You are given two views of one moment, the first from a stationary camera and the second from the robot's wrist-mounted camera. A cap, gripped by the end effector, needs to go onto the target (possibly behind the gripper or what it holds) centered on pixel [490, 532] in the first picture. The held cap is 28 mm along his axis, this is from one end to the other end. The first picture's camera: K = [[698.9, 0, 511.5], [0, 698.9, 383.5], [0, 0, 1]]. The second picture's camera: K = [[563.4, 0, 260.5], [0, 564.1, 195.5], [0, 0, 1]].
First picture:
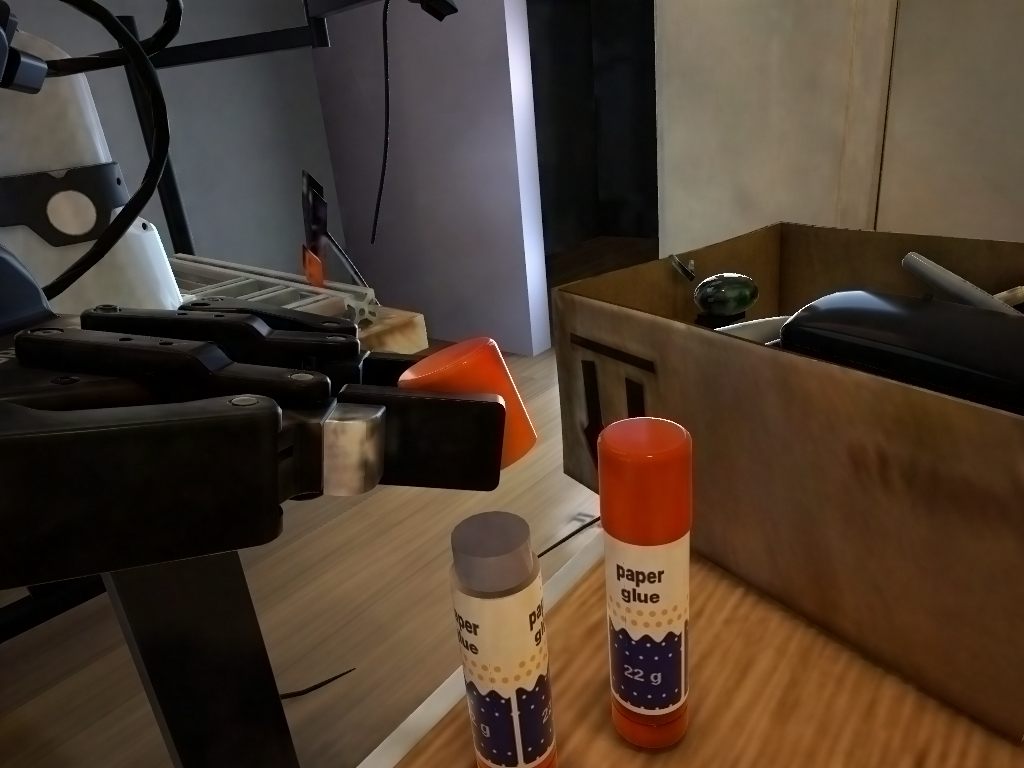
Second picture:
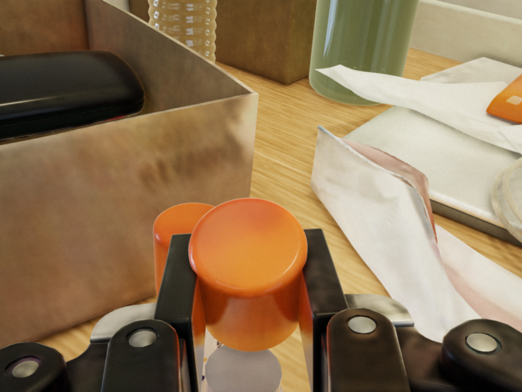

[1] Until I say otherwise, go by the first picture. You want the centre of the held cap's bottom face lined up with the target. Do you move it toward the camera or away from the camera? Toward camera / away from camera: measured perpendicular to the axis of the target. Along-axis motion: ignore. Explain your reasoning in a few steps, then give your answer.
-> The first picture: lower end at [489, 456], target at [490, 532]
The second picture: lower end at [251, 302], target at [243, 370]
Let g be the gap along the axis, d the offset away from the first picture's camera, and s the offset to the right in the first picture
s ≈ 2.1 mm
In the first picture it looks 18.9 mm out along the axis: 0.83 g + 0.56 d = 18.9
In the second picture it looks 0.8 mm across the axis (right is positive): -0.99 d - 0.14 s = 0.8
Solving: g = 23.5 mm, d = -1.1 mm
Answer: away

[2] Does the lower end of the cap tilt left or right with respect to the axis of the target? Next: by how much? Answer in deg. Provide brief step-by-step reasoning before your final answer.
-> Lower end at [489, 456]
20 mm back along its center line: [457, 386]
If it were straight, that would be at [481, 383]
The difference has a component of 23.9 px left
At about 4.09 px/mm, that's 23.9 / 4.09 = 5.8 mm
Its tail end leans asin(5.8 / 20) = 17° that way, so its lower end points right
Answer: 17° right

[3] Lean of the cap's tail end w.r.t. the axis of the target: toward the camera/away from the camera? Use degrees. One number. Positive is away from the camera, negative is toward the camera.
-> +7

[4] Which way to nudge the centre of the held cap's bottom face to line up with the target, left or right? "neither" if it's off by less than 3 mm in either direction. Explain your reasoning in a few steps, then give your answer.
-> Lower end at [489, 456], target at [490, 532]
Gap along the axis ≈ 23.5 mm
Pushed straight on, it lands at [498, 534]
Its miss has a component of 7.8 px right
Scale that way ≈ 3.75 px/mm
Offset = 7.8 / 3.75 = 2.1 mm
Answer: neither

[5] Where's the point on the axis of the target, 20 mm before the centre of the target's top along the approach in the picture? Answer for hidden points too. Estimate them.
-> [482, 467]

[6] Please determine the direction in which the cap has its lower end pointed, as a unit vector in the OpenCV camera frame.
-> [0.38, 0.88, 0.27]

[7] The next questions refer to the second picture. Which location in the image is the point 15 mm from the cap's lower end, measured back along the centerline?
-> [250, 272]

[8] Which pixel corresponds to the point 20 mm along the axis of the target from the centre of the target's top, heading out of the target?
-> [247, 318]

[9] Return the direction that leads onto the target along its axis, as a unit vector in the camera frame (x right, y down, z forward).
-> [-0.07, 0.83, 0.55]

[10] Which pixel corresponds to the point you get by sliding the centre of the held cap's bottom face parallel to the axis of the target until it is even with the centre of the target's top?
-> [246, 364]
